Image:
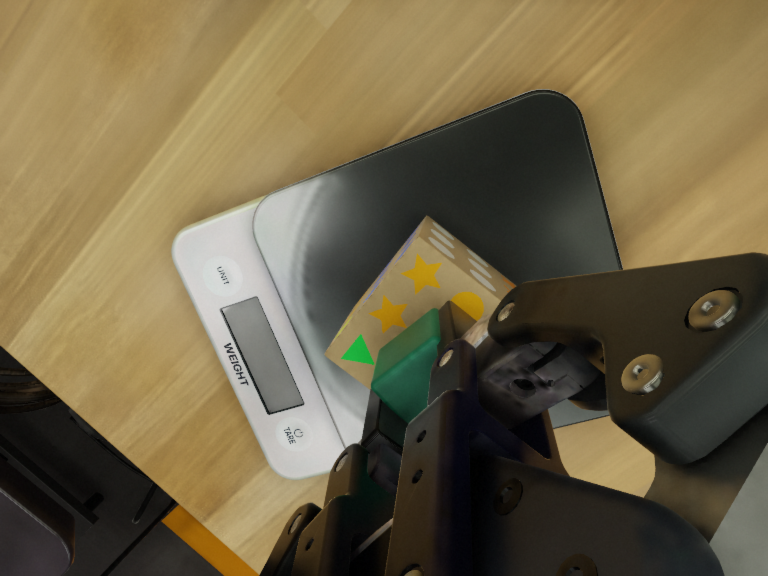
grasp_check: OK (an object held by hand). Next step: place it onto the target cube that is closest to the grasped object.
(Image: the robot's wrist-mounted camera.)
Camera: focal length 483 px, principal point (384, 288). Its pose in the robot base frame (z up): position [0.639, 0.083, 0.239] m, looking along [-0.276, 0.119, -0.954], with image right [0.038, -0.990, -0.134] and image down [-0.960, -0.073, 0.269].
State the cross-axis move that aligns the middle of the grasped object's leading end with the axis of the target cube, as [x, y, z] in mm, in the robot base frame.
[-0.1, -0.2, 0.0]
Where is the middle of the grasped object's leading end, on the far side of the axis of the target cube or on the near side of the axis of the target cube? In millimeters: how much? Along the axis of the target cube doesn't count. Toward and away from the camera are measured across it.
0.1 mm to the near side
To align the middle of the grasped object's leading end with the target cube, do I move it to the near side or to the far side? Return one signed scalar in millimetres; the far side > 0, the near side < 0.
0.1
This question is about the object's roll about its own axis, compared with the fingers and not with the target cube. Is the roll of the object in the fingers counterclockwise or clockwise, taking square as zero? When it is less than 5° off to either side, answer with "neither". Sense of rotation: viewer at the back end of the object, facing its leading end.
clockwise
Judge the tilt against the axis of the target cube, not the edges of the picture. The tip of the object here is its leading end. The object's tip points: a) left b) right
a
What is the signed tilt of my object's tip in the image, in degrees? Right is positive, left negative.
-3°
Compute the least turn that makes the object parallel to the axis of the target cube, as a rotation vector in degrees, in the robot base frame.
[-3, 2, 0]
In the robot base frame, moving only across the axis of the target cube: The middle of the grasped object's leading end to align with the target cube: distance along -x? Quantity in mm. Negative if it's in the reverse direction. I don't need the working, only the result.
0.1
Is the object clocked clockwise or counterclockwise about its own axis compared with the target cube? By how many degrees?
11° clockwise
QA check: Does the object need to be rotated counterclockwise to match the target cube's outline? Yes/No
Yes
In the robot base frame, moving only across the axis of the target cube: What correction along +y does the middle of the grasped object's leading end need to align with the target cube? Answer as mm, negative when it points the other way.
-0.2
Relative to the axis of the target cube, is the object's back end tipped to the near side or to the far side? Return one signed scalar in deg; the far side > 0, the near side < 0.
2
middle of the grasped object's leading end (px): (430, 354)
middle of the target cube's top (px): (431, 347)
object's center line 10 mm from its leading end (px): (430, 368)
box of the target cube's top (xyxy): [322, 235, 549, 446]
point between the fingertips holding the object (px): (431, 359)
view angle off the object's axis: 26°
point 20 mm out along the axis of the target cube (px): (429, 372)
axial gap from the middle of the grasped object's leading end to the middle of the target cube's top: 6.9 mm
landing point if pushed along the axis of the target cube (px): (431, 346)
